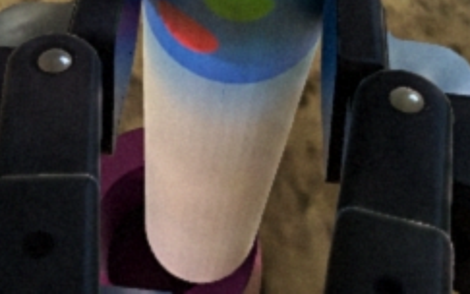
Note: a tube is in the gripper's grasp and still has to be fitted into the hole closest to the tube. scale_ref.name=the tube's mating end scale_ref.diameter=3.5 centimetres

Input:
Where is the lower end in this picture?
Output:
(200, 220)

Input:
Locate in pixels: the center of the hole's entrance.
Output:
(156, 229)

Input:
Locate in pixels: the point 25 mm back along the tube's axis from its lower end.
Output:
(202, 199)

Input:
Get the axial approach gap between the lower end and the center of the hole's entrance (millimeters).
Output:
8.2

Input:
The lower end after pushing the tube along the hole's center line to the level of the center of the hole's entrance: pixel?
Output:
(202, 228)

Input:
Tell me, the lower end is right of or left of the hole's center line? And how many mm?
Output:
14.2 mm right

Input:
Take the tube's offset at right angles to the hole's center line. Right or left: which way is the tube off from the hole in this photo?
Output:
It's off to the right.

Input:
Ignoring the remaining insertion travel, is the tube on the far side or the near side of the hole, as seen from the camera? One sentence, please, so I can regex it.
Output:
It is on the near side.

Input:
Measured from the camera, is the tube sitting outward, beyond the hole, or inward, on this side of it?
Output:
Inward

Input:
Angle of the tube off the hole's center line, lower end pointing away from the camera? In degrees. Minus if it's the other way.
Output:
4

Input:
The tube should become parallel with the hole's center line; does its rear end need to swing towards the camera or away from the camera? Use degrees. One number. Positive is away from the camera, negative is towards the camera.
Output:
4
